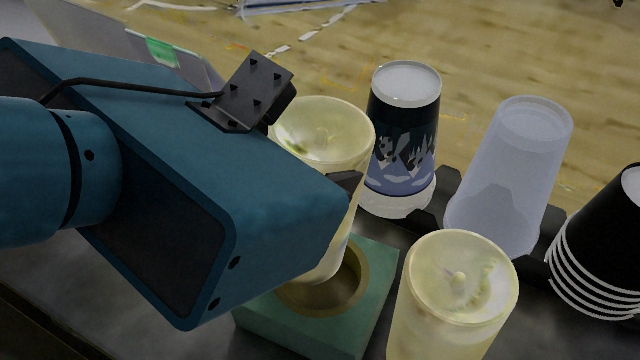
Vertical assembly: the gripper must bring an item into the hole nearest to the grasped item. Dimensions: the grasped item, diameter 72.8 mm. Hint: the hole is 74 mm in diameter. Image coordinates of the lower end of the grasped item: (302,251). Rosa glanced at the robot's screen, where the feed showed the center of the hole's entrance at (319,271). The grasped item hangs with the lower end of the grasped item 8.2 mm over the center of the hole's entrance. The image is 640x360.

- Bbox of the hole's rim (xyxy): [278, 236, 361, 309]
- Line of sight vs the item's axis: 35 deg
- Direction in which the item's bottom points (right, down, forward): [-0.12, 0.69, 0.72]
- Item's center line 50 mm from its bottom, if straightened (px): (299,217)
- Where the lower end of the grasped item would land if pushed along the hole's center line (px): (302,256)
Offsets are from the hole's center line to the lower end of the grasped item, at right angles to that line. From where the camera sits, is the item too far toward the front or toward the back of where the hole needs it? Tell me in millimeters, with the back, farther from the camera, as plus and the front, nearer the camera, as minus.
+17 mm
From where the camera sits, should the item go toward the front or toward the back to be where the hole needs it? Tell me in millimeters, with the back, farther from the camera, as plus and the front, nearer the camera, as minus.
-17 mm
